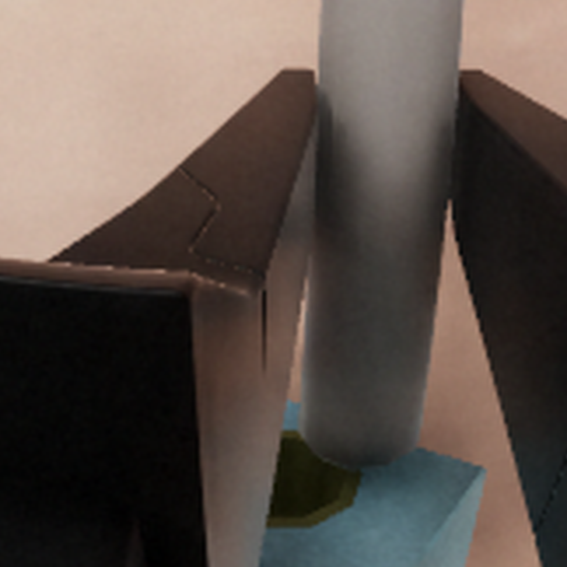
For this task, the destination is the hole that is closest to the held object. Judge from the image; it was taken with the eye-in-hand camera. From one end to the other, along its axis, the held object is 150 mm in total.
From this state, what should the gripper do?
Shift the held object 10.3 mm left and 8.2 mm toward the camera. Then slide it straight in.
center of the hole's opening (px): (277, 475)
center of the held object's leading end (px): (358, 443)
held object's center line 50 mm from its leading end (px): (387, 103)
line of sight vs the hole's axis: 50 degrees
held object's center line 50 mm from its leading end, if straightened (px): (393, 102)
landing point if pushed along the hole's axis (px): (358, 445)
